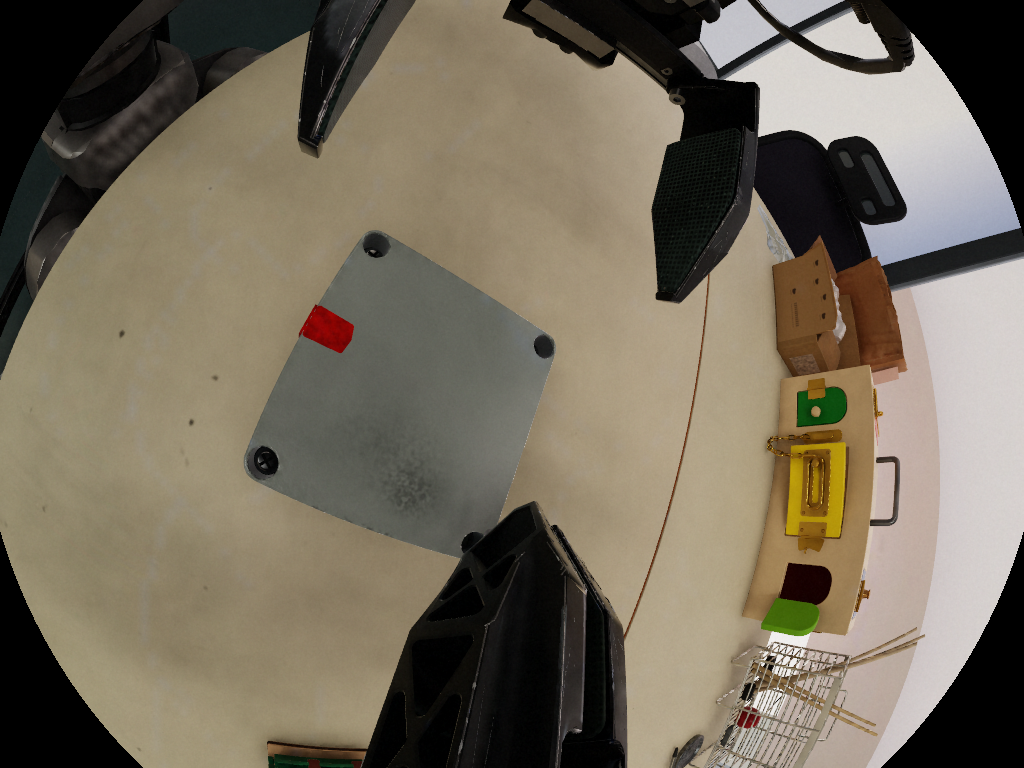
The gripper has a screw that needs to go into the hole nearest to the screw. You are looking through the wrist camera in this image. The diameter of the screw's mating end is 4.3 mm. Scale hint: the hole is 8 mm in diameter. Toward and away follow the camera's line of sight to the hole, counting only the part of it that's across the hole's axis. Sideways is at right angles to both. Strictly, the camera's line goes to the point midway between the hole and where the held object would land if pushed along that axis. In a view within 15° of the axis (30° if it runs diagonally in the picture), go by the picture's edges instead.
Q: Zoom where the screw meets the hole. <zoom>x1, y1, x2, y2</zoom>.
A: <zoom>420, 490, 530, 600</zoom>
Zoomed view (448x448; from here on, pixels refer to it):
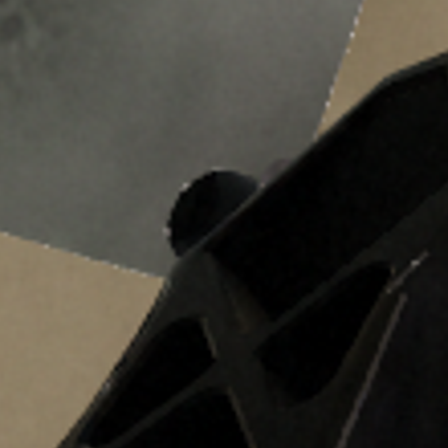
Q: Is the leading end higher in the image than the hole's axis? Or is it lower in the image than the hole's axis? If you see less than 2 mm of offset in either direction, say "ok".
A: higher
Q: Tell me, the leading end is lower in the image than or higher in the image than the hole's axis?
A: higher
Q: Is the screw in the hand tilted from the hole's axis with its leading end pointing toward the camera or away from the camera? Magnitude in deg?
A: Hard to tell from this view: probably between 18° toward and 15° away. A closer look or another angle would help.
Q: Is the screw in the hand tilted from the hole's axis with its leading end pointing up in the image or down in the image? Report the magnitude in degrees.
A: Unclear from this view: somewhere between 16° up and 17° down. A closer look or another angle would help.
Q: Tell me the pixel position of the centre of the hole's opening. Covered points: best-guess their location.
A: (222, 224)
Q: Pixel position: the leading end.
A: (279, 186)
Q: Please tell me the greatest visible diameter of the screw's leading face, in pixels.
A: 62 px
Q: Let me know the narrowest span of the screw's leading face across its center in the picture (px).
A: 54 px
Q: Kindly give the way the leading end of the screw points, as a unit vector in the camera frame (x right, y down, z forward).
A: [-0.56, 0.18, 0.81]
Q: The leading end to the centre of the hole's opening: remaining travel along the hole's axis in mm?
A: 9.2 mm
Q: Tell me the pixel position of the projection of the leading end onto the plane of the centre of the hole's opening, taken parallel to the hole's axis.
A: (221, 157)
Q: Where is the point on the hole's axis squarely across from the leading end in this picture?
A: (279, 258)
